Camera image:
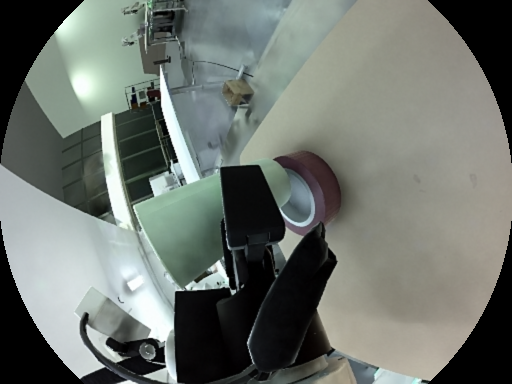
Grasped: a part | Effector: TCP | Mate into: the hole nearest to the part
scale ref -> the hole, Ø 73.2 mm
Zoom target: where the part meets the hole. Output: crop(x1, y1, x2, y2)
crop(110, 40, 350, 280)
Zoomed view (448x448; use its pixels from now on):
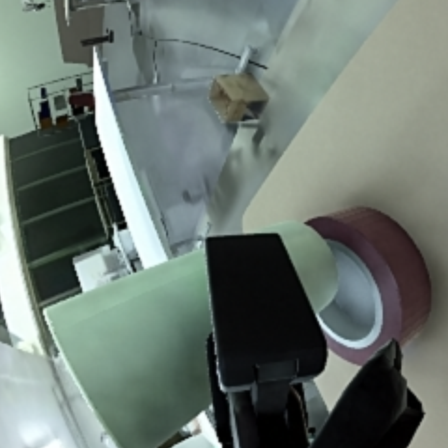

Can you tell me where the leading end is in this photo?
(301, 265)

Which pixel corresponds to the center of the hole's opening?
(337, 295)

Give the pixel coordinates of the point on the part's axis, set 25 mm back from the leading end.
(276, 279)

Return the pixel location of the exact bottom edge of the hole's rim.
(357, 340)

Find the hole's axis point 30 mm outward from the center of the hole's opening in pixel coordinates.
(305, 312)

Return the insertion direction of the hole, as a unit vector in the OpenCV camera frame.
[0.82, -0.35, 0.45]

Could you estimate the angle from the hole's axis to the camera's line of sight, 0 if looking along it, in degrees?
54 deg

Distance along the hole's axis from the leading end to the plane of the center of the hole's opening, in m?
0.0172 m

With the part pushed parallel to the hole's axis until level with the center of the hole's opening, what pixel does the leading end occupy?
(320, 257)

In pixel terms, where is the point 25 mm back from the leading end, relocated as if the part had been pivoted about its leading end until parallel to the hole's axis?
(272, 277)

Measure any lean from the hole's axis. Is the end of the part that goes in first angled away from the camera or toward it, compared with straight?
away

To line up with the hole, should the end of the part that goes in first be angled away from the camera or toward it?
toward

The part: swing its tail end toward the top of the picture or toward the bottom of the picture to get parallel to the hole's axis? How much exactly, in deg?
up, 6 deg

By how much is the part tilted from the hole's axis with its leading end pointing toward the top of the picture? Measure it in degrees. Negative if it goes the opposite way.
+6
